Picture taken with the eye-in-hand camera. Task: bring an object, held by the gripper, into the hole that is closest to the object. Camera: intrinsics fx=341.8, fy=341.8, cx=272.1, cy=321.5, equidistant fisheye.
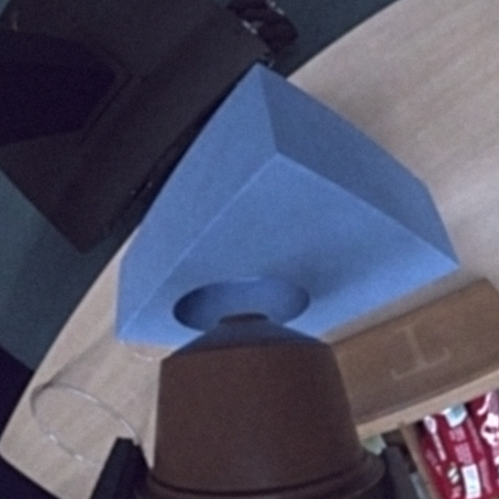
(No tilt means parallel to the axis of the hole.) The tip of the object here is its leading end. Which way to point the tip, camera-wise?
Away from the camera.
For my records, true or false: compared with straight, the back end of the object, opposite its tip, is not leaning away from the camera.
False
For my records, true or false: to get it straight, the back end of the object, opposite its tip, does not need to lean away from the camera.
True
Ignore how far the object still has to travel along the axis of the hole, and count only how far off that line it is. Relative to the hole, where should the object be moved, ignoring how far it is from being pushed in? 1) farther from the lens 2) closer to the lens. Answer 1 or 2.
1
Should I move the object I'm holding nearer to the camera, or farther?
I should move it farther.
